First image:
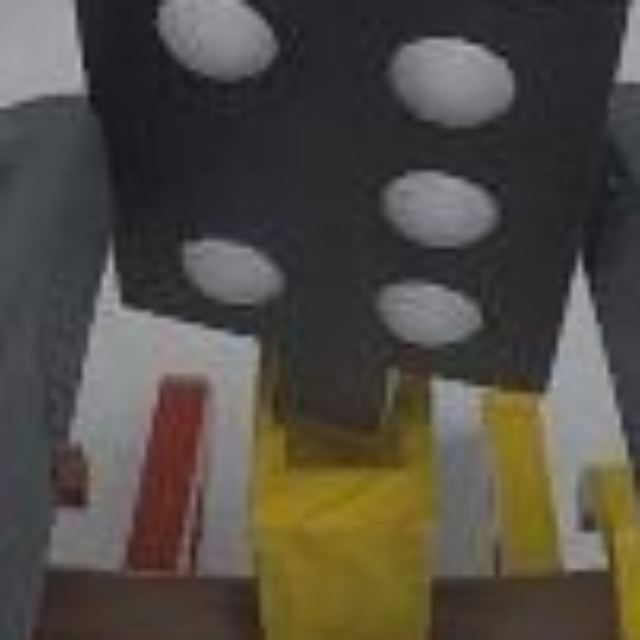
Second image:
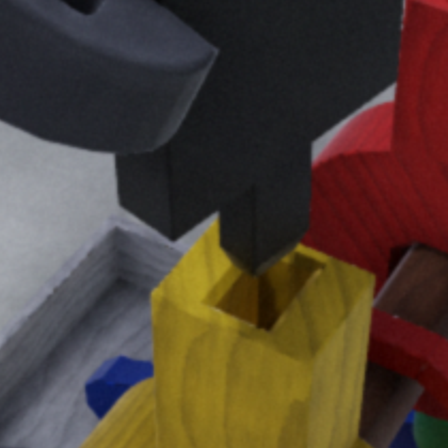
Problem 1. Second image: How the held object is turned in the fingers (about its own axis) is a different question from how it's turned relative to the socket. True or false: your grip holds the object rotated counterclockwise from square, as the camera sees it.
False
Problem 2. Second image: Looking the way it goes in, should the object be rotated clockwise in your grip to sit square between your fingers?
No
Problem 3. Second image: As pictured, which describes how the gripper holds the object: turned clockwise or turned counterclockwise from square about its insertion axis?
It's held turned clockwise from square.
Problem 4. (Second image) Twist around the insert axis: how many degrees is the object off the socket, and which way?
13.7°, clockwise
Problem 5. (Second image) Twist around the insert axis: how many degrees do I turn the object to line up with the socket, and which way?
13.7°, counterclockwise
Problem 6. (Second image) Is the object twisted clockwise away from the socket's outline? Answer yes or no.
Yes
